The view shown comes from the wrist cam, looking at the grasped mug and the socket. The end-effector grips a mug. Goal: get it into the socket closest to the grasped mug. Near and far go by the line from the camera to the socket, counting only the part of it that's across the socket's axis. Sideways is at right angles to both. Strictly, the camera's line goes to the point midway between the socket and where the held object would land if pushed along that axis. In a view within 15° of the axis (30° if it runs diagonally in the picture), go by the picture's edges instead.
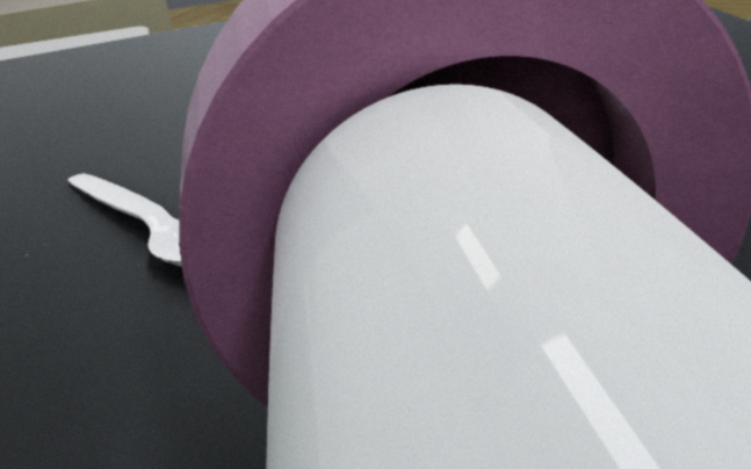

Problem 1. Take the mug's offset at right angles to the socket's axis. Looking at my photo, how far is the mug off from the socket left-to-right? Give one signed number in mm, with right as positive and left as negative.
-10.0 mm
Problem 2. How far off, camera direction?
5.9 mm too close to the camera.
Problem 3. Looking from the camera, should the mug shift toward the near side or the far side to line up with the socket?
Far side
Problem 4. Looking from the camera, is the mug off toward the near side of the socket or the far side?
Near side
